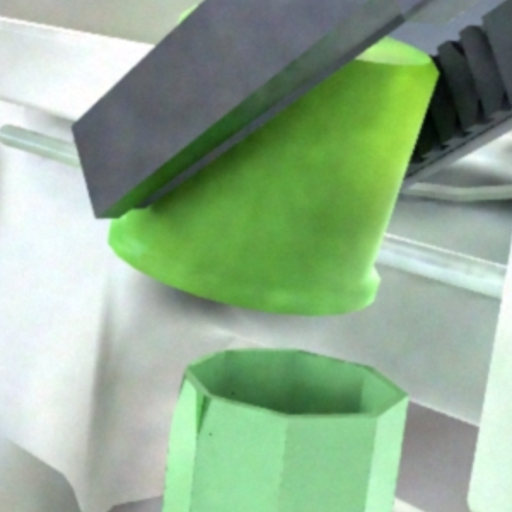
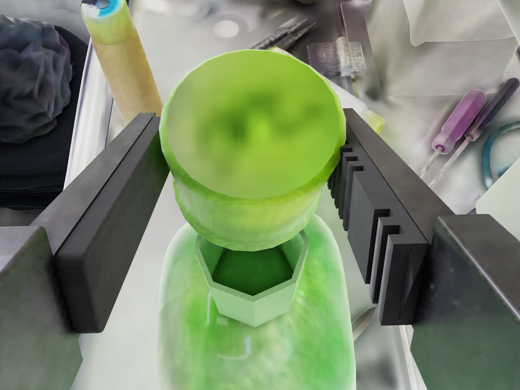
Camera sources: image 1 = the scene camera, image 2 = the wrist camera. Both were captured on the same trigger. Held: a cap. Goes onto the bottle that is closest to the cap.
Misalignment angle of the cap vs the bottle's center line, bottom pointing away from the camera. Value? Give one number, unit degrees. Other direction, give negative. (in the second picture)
9
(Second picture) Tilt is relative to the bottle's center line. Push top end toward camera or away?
away
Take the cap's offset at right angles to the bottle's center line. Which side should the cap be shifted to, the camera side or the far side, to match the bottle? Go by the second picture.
The camera side, 12.1 mm.
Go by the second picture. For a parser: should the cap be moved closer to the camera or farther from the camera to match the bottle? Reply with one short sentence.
It should be moved closer to the camera.
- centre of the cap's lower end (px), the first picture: (241, 268)
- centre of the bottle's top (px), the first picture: (292, 379)
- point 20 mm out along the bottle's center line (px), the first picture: (311, 231)
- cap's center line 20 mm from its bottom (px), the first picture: (273, 126)
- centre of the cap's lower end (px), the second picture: (248, 180)
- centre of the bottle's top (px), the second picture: (251, 243)
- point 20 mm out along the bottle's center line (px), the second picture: (249, 209)
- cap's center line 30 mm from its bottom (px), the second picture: (243, 119)
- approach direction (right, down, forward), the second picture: [0.00, 0.48, 0.88]
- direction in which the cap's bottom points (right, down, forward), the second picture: [0.00, 0.35, 0.94]
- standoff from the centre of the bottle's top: 12.2 mm
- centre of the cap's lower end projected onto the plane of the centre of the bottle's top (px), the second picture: (249, 202)
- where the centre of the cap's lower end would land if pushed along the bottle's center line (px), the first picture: (232, 353)
